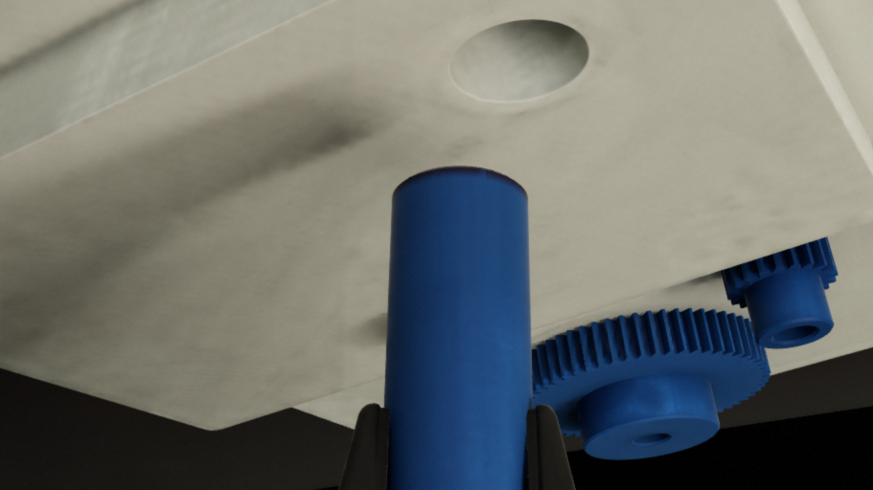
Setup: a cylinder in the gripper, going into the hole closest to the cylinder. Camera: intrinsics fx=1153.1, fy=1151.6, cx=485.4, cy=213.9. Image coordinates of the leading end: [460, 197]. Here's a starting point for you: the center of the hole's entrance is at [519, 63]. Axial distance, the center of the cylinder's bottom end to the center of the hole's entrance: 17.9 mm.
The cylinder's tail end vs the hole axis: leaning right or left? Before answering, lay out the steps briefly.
Leading end at [460, 197]
30 mm back along its center line: [458, 449]
If it were straight, that would be at [492, 446]
The difference has a component of 34.6 px left
At about 9.55 px/mm, that's 34.6 / 9.55 = 3.6 mm
Its tail end leans asin(3.6 / 30) = 7° that way, so its leading end points right
=> left

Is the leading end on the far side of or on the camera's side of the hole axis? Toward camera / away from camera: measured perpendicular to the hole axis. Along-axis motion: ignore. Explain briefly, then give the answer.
Leading end at [460, 197], hole at [519, 63]
Gap along the axis ≈ 17.9 mm
Pushed straight in, it lands at [443, 71]
Its miss has a component of 4.1 px towards the camera
Scale that way ≈ 4.61 px/mm
Offset = 4.1 / 4.61 = 0.9 mm
=> camera's side
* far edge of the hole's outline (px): [523, 101]
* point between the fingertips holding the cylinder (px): [464, 429]
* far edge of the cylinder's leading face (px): [466, 227]
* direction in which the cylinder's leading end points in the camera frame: [0.00, -0.89, 0.46]
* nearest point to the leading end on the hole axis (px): [540, 188]
